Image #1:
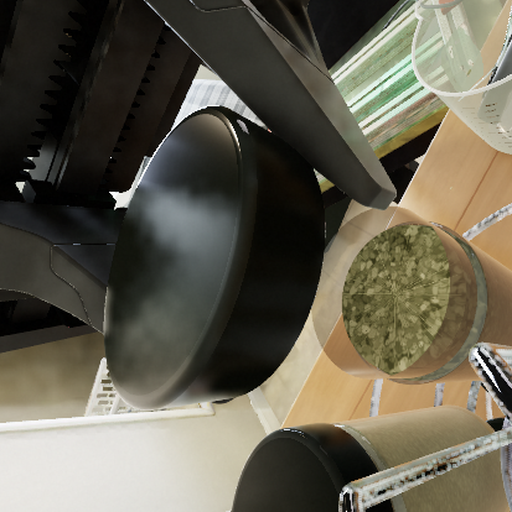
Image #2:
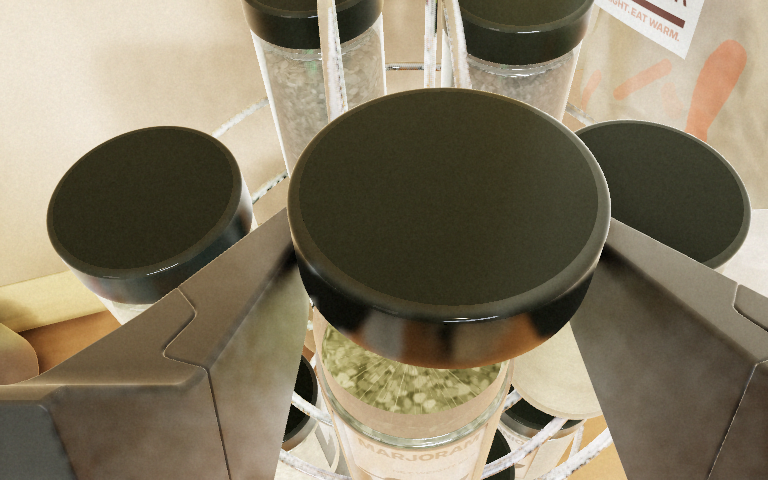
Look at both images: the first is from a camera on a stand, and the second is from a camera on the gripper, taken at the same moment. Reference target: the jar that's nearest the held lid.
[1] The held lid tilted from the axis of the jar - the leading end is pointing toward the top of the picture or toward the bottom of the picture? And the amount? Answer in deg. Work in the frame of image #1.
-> up, 3°

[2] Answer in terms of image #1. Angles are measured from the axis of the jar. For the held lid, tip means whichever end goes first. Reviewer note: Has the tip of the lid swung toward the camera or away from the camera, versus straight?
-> The tip has swung 4° away from the camera.

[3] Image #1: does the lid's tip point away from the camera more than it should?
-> yes

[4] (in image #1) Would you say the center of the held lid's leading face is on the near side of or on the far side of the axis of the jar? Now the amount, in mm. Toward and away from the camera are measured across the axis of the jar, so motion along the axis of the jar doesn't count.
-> far side, 5.2 mm

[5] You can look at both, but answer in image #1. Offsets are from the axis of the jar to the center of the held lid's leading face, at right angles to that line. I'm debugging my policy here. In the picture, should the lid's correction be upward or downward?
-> Upward

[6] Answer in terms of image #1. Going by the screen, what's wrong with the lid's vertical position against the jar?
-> It's low
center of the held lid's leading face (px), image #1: (234,259)
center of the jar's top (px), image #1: (394,293)
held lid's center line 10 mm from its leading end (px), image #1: (175,247)
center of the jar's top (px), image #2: (414,339)
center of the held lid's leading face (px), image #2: (442,239)
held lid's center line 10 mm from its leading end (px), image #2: (445,193)
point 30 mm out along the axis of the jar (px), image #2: (412,263)
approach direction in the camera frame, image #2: [0.05, 0.57, 0.82]
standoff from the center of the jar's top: 41.8 mm
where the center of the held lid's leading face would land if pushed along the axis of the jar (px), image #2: (436,352)
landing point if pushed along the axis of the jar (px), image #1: (377,297)
